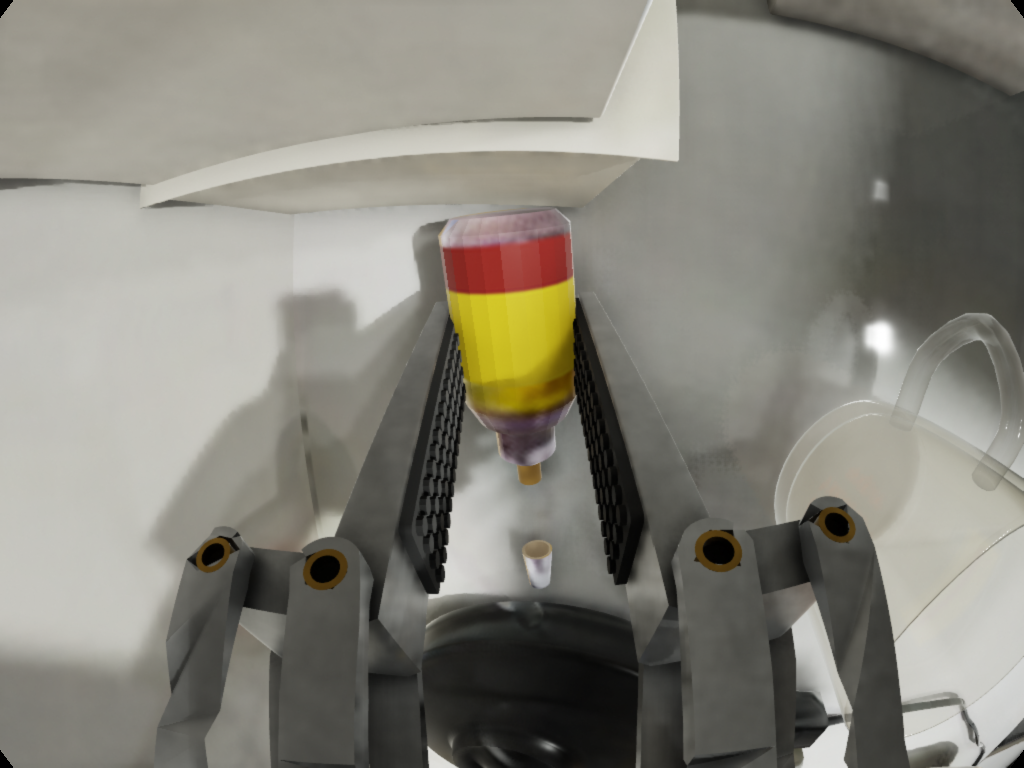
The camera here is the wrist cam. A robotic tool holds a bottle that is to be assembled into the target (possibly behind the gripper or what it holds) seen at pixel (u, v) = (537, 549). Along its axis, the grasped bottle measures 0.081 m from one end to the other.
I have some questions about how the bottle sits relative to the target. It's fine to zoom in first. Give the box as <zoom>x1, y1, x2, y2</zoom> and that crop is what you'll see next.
<zoom>410, 350, 640, 580</zoom>
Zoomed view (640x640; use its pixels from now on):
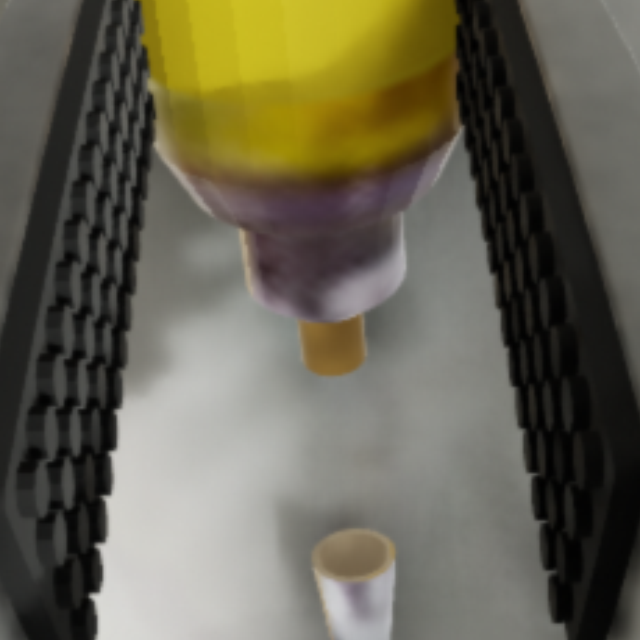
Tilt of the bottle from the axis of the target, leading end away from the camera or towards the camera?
away
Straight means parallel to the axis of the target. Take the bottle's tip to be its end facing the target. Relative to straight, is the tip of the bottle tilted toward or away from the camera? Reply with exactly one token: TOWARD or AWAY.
AWAY
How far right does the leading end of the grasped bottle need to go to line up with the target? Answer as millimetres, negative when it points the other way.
0
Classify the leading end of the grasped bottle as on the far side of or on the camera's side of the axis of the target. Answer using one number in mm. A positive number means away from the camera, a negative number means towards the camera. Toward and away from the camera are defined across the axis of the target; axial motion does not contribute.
0
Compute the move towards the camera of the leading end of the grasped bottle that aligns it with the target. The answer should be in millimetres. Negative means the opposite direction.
0
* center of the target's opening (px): (353, 555)
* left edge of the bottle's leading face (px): (301, 358)
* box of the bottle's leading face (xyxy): [302, 336, 366, 376]
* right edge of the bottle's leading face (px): (366, 352)
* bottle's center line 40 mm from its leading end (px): (301, 34)
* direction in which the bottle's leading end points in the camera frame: [0.10, 0.90, 0.43]
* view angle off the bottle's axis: 52 degrees
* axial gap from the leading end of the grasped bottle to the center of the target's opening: 30 mm
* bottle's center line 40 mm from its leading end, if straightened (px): (302, 17)
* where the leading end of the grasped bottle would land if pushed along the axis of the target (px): (351, 554)
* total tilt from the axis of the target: 8 degrees
